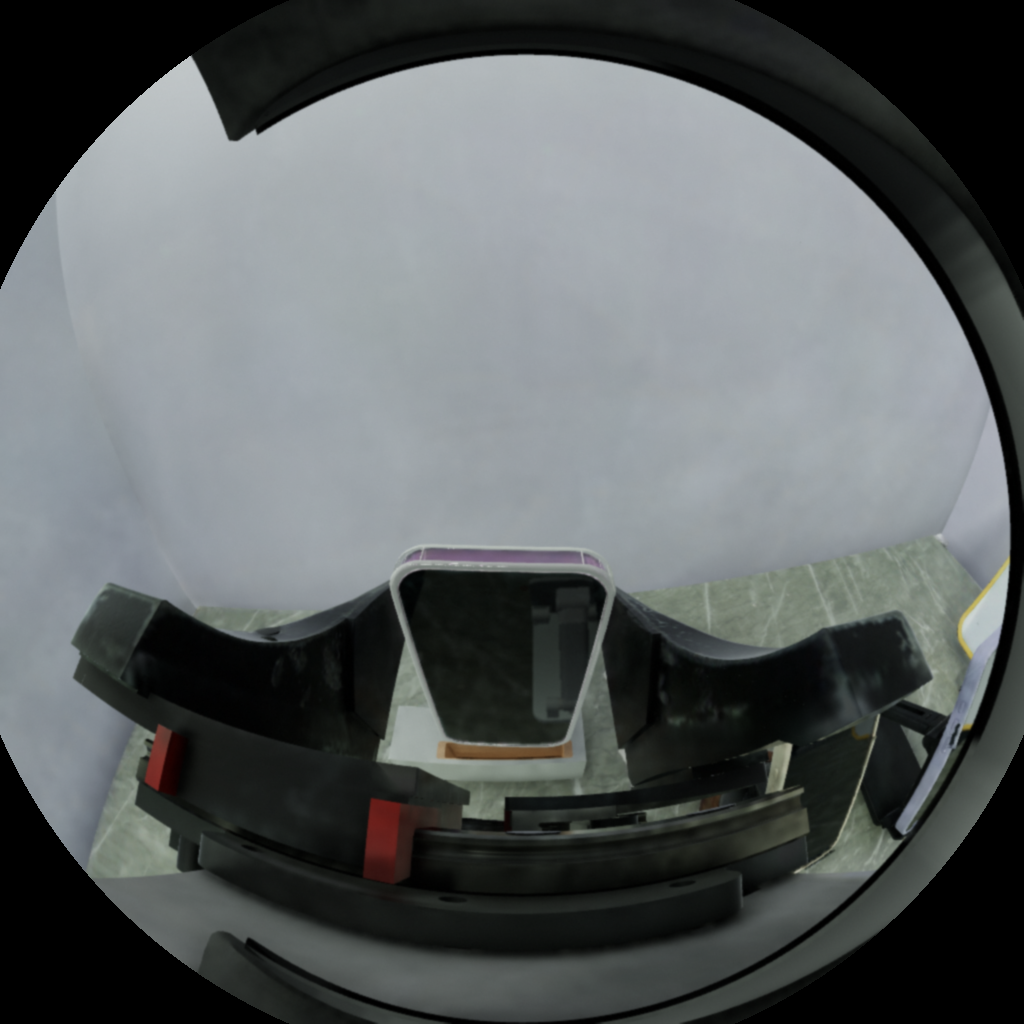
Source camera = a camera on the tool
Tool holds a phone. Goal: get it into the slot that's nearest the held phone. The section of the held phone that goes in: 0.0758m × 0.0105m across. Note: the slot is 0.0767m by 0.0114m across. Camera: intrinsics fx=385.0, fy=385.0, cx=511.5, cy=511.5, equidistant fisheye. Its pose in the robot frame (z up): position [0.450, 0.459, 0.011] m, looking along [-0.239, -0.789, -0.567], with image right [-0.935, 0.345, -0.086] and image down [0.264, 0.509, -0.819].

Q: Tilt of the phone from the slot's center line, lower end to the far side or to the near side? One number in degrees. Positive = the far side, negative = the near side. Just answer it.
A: 1
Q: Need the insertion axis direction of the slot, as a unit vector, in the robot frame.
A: [0.00, 0.00, -1.00]
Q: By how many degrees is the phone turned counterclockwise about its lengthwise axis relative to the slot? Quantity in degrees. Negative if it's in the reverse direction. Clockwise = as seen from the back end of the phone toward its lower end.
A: -1
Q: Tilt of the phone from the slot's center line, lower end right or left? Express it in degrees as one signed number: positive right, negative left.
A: -5
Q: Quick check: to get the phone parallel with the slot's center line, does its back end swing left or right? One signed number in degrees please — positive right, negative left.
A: -5
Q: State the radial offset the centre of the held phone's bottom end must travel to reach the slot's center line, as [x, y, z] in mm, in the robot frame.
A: [3.4, 1.0, 0.0]
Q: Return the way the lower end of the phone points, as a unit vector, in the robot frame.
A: [0.09, -0.03, -1.00]
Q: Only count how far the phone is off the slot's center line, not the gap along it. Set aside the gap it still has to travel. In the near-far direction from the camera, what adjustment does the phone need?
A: Move it nearer the camera.
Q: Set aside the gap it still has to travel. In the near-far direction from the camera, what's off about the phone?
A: It's too far from the camera.
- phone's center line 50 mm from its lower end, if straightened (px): (495, 705)
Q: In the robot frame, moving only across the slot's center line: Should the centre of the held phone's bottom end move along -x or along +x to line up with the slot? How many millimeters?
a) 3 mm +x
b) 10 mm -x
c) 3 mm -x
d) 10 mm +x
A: a
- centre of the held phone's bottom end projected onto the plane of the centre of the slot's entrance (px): (508, 748)
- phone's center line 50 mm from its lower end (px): (504, 705)
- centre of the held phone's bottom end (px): (505, 739)
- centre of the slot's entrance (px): (503, 751)
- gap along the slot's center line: 16 mm
